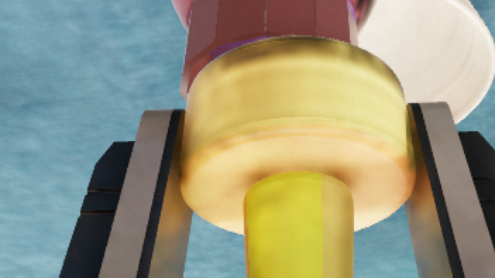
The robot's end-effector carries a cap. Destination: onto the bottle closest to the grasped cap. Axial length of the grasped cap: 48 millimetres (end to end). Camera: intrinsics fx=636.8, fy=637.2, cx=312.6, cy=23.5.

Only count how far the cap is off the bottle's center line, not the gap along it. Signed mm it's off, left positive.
-4.9 mm

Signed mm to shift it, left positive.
4.9 mm

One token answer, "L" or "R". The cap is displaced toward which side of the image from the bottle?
R
